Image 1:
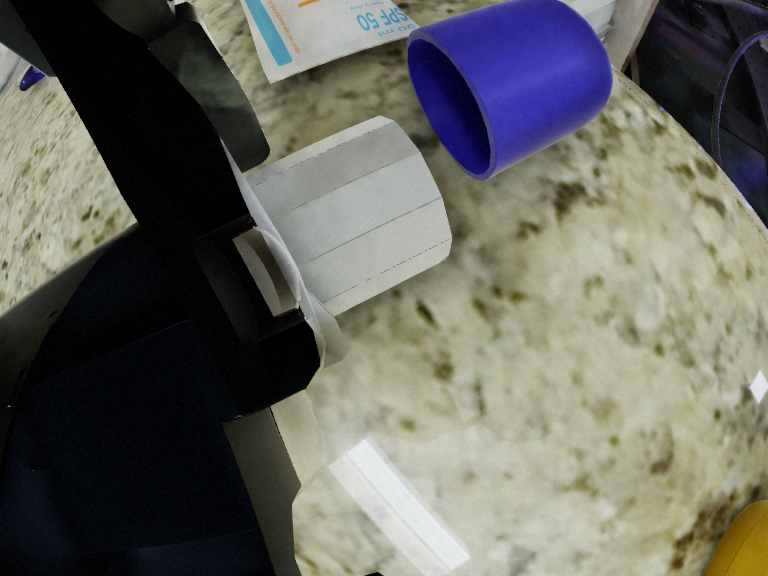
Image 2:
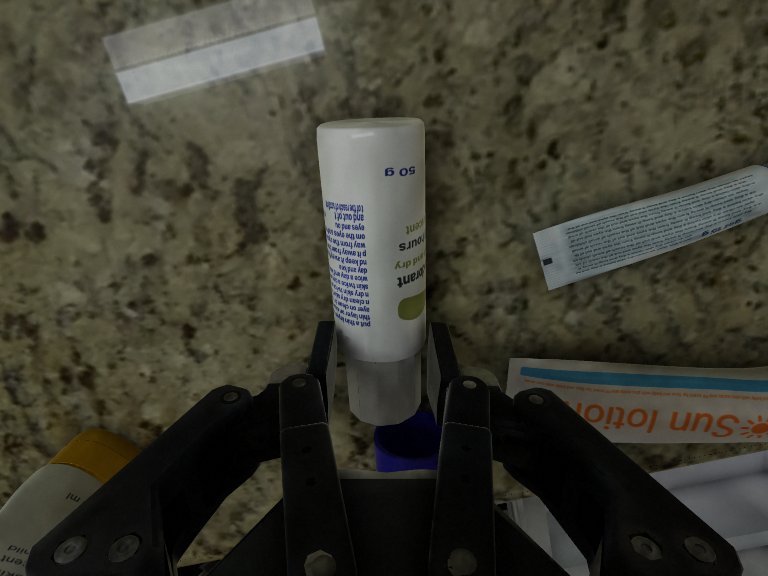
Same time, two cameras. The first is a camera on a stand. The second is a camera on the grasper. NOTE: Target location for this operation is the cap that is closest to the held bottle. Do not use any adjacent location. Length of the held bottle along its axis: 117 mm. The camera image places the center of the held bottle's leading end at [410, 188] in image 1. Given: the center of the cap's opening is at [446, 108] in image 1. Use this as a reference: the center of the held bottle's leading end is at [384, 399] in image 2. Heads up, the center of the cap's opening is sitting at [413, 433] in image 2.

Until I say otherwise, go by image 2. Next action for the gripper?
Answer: Tilt the held bottle's back end 7° away from the viewer, pivoting on its leading end. Move the held bottle 12.9 mm to the right and 1.9 mm toward the viewer. Then guide it straight in.
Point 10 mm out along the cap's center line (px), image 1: [407, 126]
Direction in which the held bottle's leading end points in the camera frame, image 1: [0.89, -0.46, 0.09]
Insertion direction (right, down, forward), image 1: [0.88, -0.48, -0.04]
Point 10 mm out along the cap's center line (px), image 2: [413, 414]
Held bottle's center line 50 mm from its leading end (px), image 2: [379, 301]
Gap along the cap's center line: 16.7 mm
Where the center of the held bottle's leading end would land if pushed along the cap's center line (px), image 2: [385, 431]
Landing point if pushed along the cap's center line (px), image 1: [478, 154]
